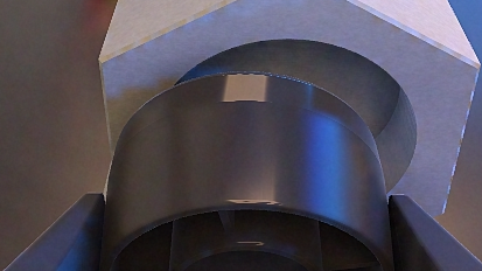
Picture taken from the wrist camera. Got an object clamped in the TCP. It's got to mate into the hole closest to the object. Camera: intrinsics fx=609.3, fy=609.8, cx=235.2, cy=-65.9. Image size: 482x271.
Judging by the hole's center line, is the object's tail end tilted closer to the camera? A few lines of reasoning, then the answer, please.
If it were straight, the object would be seen about 48° from end-on
It's seen about 53° from end-on
Its tail end leans 53 - 48 = 5° farther from the camera, so its leading end points closer to the camera
Answer: No
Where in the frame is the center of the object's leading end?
(245, 162)
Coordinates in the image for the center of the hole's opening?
(284, 144)
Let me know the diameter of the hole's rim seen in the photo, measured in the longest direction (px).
264 px
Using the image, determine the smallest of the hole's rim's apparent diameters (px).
190 px
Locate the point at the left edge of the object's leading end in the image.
(117, 165)
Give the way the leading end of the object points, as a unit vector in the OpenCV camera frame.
[0.01, -0.53, 0.85]
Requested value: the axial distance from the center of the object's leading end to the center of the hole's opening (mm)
4.2 mm
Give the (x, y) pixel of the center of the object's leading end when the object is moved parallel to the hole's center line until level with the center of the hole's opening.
(245, 144)
